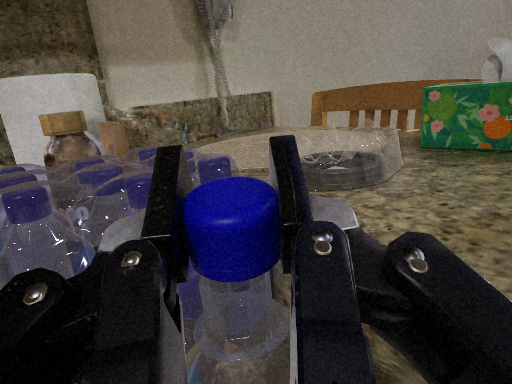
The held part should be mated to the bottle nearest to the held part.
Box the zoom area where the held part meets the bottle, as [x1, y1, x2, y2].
[150, 170, 310, 330]
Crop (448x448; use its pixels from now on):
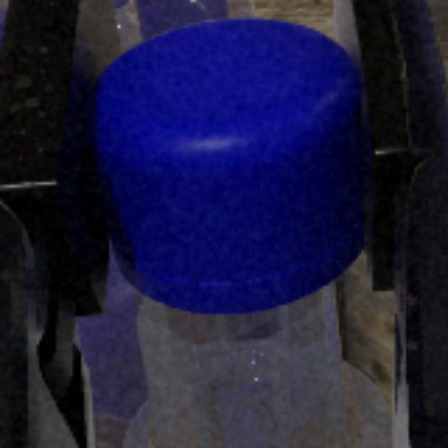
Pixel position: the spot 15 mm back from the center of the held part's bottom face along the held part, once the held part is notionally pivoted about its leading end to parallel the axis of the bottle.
[227, 101]
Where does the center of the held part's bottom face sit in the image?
[243, 225]
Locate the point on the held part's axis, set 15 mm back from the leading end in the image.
[226, 112]
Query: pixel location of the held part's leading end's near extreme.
[256, 313]
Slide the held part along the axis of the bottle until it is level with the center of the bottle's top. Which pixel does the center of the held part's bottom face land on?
[251, 289]
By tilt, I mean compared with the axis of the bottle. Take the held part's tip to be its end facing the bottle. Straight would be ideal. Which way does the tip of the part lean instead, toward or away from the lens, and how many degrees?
Away from the lens, 10°
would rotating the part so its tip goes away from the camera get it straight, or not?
no
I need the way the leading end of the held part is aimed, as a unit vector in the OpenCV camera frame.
[0.09, 0.88, 0.46]
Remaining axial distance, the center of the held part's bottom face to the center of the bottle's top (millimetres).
8 mm
